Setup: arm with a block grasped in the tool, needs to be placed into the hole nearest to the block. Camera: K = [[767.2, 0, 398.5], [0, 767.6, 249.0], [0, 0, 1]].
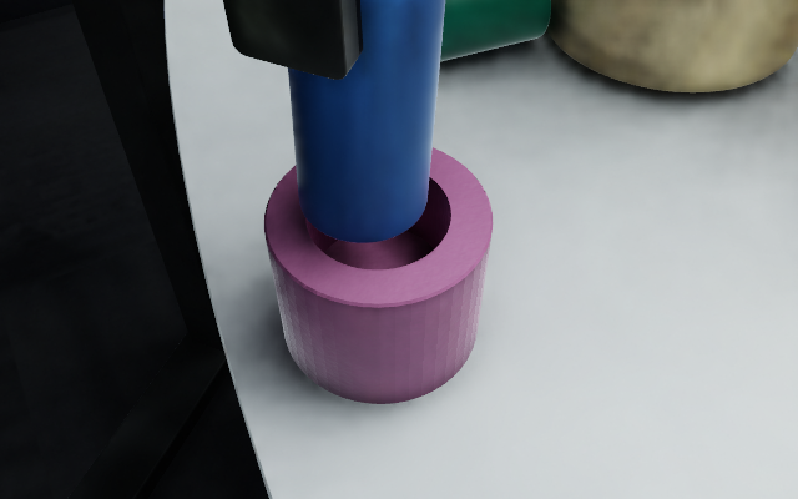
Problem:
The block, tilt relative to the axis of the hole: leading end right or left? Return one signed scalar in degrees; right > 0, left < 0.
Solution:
-1
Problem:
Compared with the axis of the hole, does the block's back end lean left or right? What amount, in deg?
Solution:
right, 1 deg
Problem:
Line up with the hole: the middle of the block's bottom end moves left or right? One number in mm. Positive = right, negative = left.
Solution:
3.4
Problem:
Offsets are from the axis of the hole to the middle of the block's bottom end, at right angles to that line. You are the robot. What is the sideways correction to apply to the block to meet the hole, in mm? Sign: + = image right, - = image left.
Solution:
+3.4 mm
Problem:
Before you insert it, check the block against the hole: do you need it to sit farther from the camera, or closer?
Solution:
Closer
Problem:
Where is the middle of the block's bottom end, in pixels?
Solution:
(363, 196)
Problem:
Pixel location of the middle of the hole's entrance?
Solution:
(378, 212)
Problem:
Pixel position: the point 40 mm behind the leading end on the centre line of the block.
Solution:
(362, 48)
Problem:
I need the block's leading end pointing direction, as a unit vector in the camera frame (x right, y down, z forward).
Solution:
[-0.03, 0.65, 0.76]
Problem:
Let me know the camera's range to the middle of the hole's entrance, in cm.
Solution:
17.7 cm
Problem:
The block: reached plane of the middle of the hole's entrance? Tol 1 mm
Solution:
no
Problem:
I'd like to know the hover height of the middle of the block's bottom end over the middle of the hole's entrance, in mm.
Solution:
3.1 mm
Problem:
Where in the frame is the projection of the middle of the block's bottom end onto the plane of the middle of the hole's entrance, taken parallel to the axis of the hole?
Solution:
(363, 206)
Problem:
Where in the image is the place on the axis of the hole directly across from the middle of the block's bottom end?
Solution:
(378, 203)
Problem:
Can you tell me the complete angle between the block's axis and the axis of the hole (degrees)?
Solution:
1 deg
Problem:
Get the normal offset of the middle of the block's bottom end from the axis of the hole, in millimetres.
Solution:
4.0 mm
